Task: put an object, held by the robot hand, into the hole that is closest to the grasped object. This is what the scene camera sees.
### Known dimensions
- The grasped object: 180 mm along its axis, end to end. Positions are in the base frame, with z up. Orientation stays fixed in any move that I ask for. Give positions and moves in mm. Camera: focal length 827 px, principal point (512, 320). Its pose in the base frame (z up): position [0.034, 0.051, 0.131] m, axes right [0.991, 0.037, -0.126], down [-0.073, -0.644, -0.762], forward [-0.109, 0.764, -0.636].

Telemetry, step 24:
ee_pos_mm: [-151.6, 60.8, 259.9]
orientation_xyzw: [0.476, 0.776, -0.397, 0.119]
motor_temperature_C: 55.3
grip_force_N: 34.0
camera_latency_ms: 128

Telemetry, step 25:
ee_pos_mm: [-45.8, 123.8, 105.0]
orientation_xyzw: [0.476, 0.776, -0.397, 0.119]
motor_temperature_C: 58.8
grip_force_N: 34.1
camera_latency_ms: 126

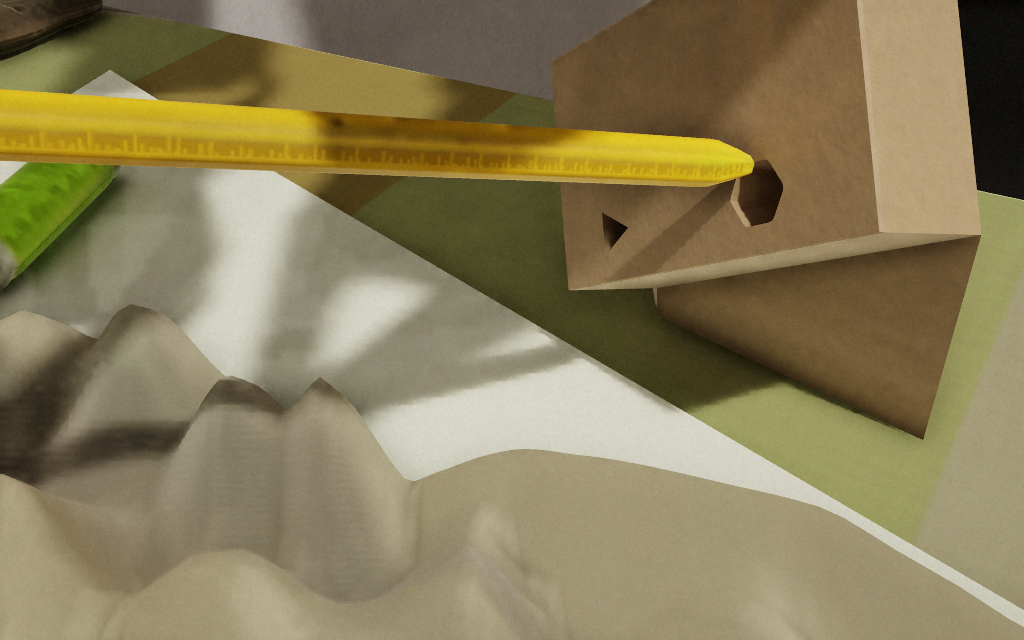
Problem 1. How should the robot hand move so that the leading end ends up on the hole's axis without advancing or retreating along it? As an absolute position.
[-45.7, 120.6, 101.6]
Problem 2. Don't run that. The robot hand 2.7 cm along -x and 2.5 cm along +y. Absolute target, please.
[-72.8, 148.8, 105.0]
